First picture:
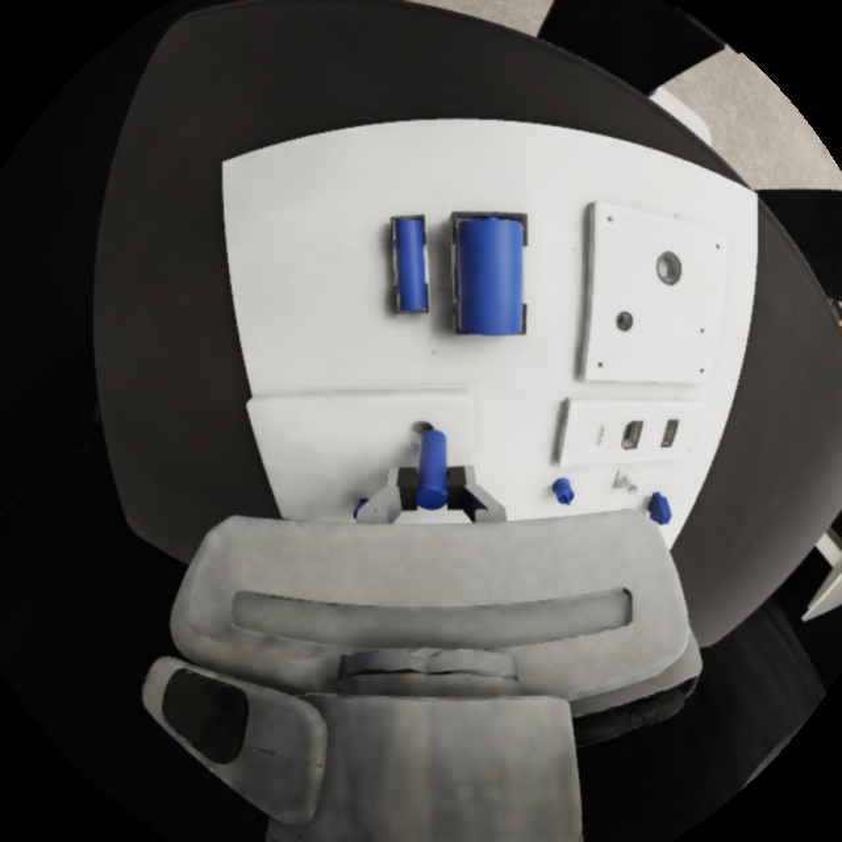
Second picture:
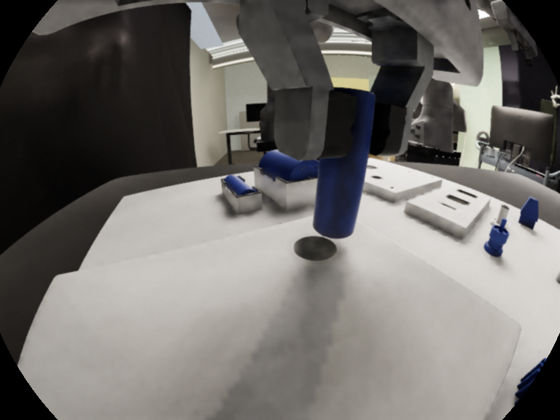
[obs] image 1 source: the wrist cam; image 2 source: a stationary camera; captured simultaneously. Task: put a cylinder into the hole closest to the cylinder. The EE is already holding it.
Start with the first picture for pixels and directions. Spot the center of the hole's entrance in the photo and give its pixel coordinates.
(421, 433)

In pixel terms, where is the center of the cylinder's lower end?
(433, 440)

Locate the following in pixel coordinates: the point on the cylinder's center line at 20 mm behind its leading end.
(432, 461)

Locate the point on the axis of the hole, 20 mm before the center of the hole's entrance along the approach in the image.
(419, 450)

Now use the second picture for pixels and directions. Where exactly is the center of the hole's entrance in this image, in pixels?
(314, 247)

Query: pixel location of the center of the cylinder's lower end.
(333, 227)

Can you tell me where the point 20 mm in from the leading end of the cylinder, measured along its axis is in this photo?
(341, 178)

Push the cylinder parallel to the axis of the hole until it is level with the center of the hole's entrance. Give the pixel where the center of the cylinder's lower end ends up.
(331, 242)

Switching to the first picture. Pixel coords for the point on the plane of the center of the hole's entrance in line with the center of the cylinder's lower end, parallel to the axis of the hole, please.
(433, 434)

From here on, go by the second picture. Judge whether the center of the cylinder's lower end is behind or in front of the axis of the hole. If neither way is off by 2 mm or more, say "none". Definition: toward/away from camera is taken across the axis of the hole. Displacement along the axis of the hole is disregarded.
behind

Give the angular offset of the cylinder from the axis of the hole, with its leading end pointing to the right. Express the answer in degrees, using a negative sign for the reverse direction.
-4

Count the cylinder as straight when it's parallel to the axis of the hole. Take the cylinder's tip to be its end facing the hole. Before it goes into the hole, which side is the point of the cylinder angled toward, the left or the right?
It's angled toward the left.

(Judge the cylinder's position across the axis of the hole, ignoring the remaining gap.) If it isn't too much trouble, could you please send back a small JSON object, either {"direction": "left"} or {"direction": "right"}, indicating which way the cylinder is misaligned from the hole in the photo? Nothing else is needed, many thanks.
{"direction": "right"}

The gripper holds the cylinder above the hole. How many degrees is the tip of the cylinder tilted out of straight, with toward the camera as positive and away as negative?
-5°

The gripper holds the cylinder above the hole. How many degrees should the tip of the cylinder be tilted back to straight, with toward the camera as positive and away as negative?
+5°

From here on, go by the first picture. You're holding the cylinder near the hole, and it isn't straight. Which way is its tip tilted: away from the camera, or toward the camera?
toward
